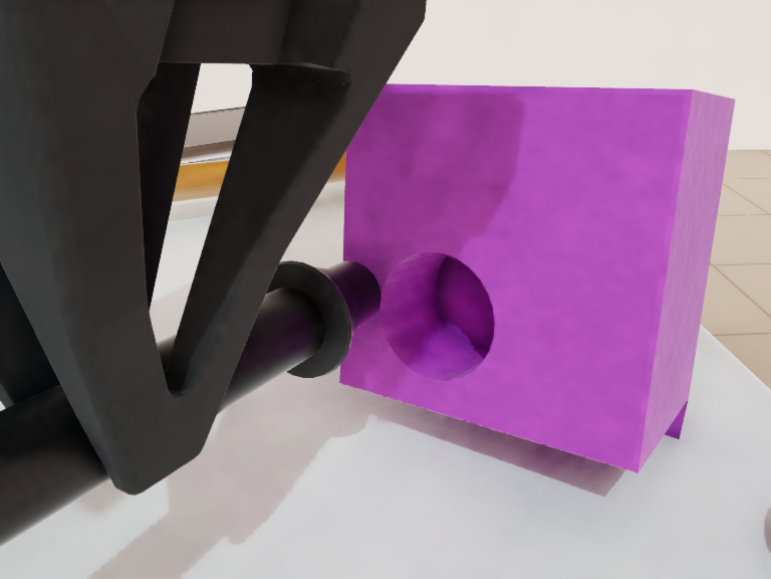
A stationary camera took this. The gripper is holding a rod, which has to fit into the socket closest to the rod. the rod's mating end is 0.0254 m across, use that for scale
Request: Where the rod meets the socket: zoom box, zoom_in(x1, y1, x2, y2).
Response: zoom_in(160, 90, 560, 490)
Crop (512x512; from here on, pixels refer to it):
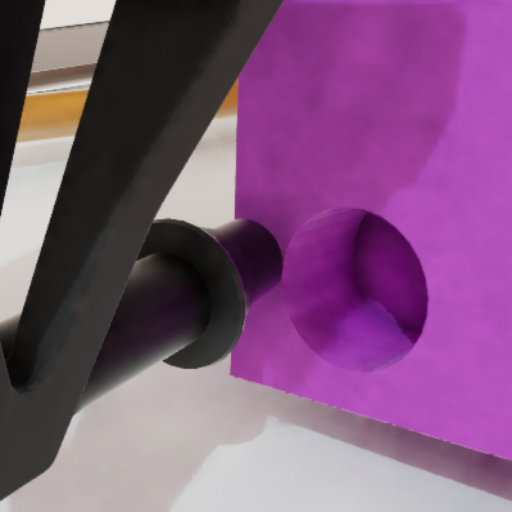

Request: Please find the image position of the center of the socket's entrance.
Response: (351, 290)

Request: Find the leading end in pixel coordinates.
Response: (248, 257)

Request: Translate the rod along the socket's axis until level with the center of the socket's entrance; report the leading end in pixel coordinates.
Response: (284, 246)

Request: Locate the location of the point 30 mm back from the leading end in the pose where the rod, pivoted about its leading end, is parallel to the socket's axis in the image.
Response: (135, 293)

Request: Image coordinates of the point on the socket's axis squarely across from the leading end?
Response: (318, 304)

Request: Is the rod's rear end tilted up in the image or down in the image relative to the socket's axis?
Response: down

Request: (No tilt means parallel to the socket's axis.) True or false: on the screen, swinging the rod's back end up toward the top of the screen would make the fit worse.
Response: False

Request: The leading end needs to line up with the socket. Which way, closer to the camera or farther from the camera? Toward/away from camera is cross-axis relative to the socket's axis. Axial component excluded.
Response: closer

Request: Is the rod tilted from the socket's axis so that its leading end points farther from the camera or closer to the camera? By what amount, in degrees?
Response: farther, 3 degrees

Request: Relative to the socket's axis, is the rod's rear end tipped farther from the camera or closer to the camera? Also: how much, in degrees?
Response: closer, 3 degrees
